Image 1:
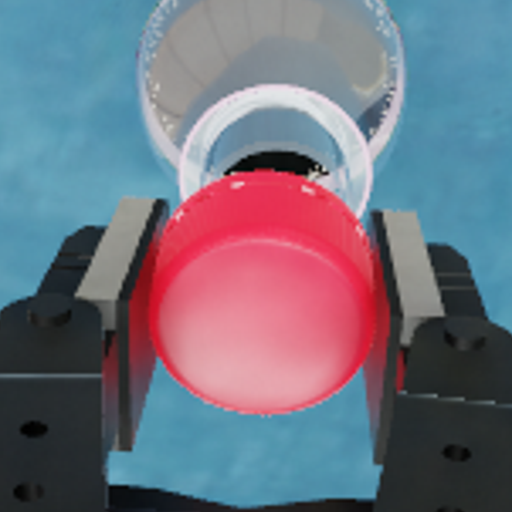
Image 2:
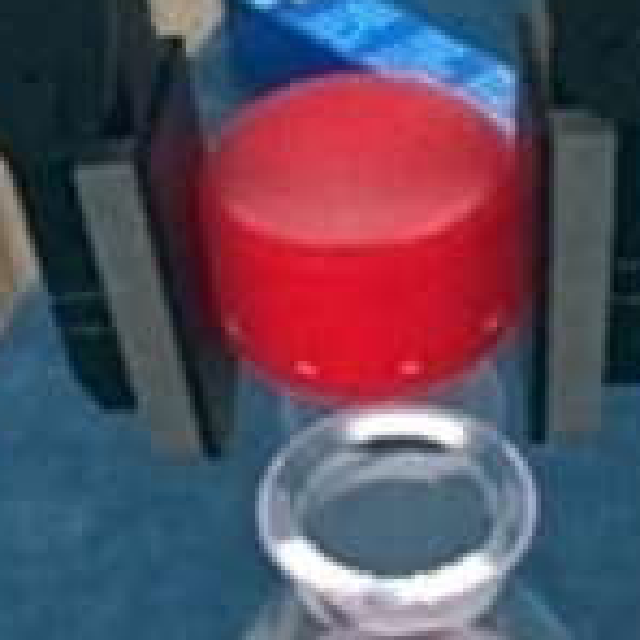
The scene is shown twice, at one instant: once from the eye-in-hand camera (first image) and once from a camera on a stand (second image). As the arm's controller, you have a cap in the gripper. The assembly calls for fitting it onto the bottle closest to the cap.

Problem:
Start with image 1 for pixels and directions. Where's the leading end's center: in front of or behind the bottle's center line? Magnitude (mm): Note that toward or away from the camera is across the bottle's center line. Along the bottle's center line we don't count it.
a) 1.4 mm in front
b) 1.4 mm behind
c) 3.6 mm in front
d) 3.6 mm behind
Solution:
b

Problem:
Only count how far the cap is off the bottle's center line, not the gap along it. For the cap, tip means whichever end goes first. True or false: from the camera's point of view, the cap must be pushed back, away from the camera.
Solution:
False

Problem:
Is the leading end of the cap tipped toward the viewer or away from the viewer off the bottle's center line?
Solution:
Toward
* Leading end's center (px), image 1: [264, 267]
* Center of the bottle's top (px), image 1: [276, 214]
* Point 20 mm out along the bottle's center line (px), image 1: [278, 269]
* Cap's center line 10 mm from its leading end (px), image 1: [262, 303]
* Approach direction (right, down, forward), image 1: [-0.01, -0.28, 0.96]
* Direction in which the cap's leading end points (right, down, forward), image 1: [0.02, -0.35, 0.94]
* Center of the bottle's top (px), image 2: [392, 397]
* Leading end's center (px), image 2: [368, 289]
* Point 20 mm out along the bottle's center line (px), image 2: [386, 250]
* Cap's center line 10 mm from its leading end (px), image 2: [361, 212]
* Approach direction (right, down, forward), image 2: [0.05, 0.69, 0.72]
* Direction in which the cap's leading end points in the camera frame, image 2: [0.07, 0.64, 0.77]
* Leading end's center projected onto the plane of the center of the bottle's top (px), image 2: [375, 407]
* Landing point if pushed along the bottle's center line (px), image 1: [264, 223]

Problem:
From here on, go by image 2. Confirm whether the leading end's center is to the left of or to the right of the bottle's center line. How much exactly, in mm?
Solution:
1.9 mm left

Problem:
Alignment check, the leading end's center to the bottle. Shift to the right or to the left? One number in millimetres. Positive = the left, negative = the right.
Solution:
-1.9

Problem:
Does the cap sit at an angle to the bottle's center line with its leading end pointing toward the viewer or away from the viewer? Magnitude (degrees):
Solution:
4.2° away

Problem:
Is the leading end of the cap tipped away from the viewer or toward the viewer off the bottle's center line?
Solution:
Away
